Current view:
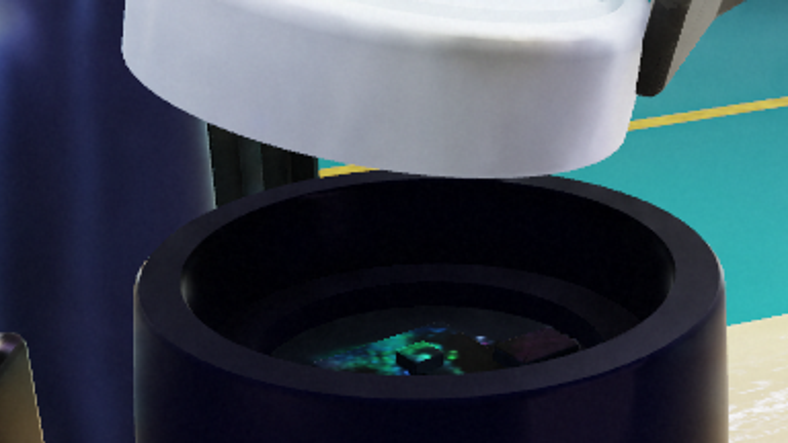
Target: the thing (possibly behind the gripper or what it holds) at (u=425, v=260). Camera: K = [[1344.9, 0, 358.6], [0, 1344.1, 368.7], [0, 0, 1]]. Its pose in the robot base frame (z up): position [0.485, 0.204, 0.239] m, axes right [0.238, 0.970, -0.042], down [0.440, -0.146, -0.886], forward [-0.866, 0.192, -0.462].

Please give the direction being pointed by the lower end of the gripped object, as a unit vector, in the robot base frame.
[-0.08, -0.19, -0.98]
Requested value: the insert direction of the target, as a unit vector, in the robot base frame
[0.00, 0.00, -1.00]
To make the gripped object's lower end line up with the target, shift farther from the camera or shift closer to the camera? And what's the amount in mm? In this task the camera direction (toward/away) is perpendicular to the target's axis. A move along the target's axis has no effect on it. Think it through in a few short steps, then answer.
Lower end at [377, 76], target at [425, 260]
Gap along the axis ≈ 24.4 mm
Pushed straight in, it lands at [384, 266]
Its miss has a component of 4.3 px closer to the camera
Scale that way ≈ 3.08 px/mm
Offset = 4.3 / 3.08 = 1.4 mm
=> Farther, 1.4 mm
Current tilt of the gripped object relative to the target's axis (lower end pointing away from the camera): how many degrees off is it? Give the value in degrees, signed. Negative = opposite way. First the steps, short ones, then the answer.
If it were straight, the gripped object would be seen about 75° from end-on
It's seen about 73° from end-on
Its top leans 75 - 73 = 2° closer to the camera, so its lower end points farther from the camera
=> 2
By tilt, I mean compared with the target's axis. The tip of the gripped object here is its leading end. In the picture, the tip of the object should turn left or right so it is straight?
right
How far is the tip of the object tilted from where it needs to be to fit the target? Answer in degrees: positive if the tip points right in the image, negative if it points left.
-12°
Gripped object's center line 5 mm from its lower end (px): [384, 35]
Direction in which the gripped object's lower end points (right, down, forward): [-0.16, 0.86, 0.49]
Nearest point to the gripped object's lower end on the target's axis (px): [421, 72]
